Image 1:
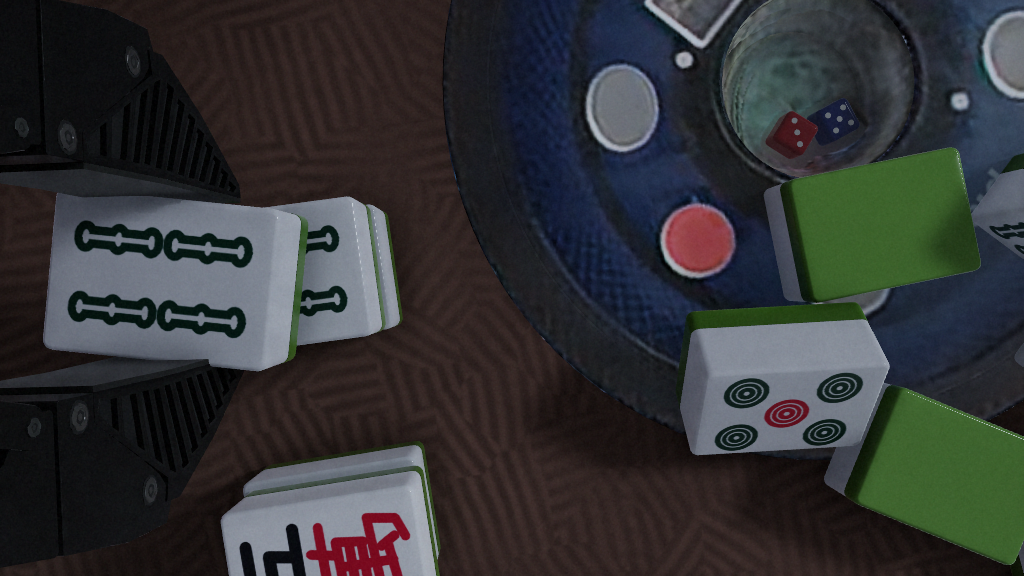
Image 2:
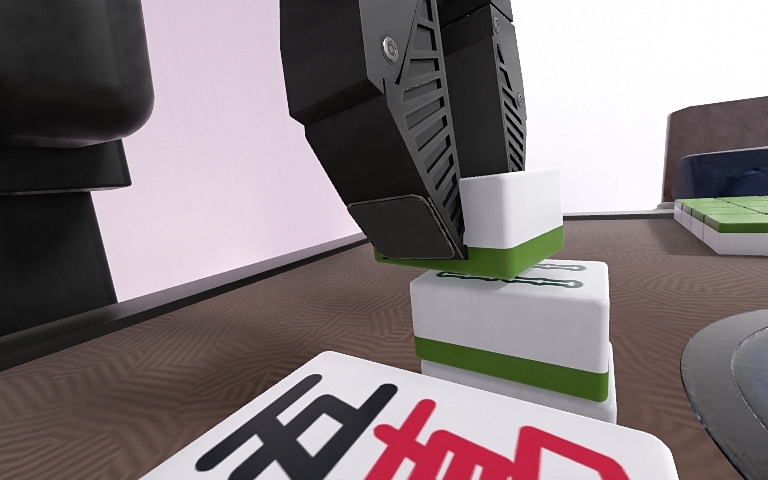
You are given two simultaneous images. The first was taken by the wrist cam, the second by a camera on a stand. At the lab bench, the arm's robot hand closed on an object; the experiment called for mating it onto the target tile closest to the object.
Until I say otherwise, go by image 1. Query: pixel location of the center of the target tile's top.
[265, 278]
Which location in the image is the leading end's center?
[203, 278]
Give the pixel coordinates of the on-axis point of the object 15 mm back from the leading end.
[178, 279]
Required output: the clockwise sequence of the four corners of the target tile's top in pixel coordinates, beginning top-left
[157, 220], [354, 194], [373, 335], [176, 362]
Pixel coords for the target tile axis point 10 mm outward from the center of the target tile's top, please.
[253, 278]
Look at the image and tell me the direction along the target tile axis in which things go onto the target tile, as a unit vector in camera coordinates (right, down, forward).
[-0.01, 0.00, 1.00]
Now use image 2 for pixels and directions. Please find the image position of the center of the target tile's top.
[507, 271]
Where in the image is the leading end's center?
[463, 256]
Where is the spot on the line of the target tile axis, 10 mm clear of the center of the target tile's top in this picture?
[506, 238]
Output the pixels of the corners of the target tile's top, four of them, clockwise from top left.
[406, 281], [452, 254], [608, 260], [610, 301]
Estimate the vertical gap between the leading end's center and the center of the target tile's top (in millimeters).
3.4
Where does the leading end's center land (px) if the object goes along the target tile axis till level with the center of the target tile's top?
[464, 266]
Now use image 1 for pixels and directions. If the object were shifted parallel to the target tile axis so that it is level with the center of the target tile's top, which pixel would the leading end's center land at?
[208, 279]
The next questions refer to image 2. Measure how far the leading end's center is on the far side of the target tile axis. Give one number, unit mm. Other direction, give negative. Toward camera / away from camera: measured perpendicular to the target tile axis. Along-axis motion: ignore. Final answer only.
5.8
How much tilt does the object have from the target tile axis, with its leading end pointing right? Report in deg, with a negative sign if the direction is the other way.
1
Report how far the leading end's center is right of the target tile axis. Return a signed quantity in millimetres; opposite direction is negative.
-13.0
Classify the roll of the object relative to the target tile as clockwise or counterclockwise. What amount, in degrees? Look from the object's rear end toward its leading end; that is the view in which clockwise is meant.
14° clockwise
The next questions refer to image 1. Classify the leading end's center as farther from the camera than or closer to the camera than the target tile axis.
farther
